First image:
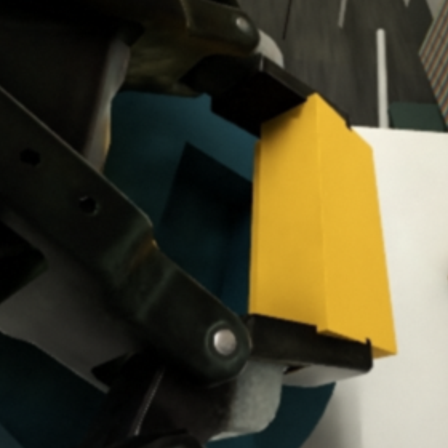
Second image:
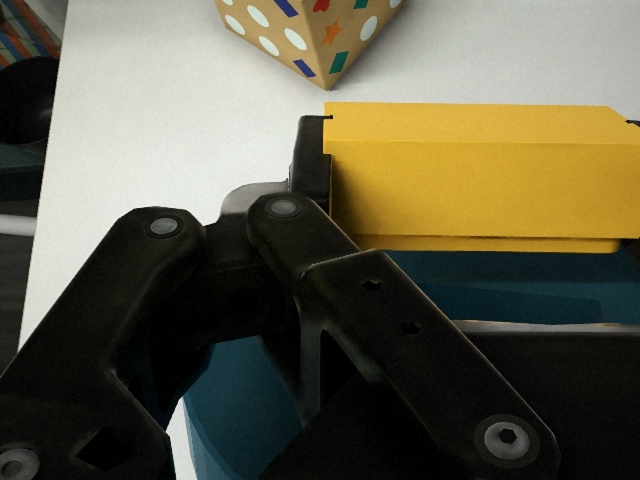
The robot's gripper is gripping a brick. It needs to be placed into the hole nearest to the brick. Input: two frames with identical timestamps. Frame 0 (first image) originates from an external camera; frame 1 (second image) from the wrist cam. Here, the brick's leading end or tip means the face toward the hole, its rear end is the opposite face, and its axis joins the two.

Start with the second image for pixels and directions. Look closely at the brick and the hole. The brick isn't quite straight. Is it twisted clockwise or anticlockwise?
anticlockwise

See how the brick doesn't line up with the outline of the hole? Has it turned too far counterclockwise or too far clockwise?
counterclockwise

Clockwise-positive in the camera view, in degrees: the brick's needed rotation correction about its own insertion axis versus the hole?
9°

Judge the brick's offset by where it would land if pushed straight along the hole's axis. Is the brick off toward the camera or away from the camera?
away from the camera

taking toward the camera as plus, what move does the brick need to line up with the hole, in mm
+10 mm

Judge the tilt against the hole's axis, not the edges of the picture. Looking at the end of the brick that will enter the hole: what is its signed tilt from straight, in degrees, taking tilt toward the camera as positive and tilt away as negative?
10°

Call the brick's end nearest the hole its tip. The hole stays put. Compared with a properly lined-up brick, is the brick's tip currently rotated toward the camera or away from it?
The tip is rotated 10° toward the camera.
